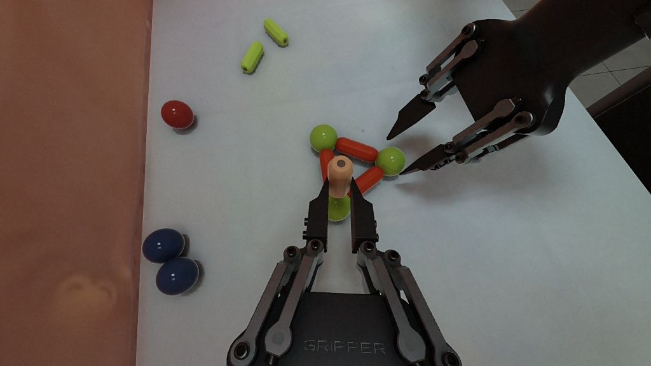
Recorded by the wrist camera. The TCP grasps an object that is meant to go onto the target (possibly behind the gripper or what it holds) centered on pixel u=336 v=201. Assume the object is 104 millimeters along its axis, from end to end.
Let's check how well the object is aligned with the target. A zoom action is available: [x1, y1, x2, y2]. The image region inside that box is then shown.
[280, 150, 380, 250]
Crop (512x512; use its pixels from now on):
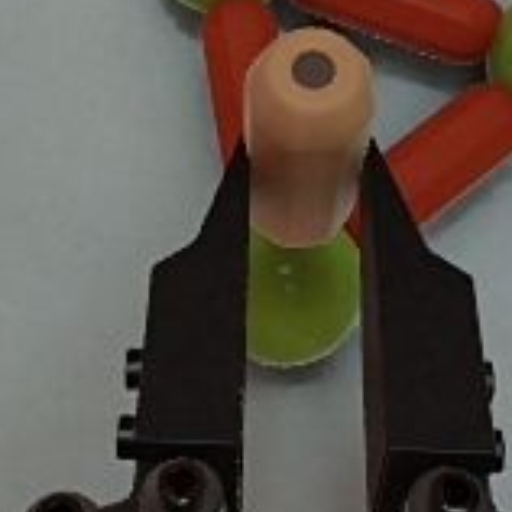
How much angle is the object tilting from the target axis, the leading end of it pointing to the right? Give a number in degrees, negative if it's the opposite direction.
2
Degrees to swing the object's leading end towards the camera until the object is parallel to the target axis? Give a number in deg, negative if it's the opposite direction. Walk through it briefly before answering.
If it were straight, the object would be seen about 15° from end-on
It's seen about 19° from end-on
Its top leans 19 - 15 = 4° further from the camera, so its leading end points nearer to the camera
So: -4
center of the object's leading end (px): (290, 260)
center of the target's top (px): (288, 262)
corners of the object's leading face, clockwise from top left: (280, 192), (363, 252), (300, 333), (216, 269)
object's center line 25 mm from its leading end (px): (295, 214)
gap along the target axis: 2.1 mm
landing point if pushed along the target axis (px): (289, 263)
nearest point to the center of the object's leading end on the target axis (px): (289, 260)
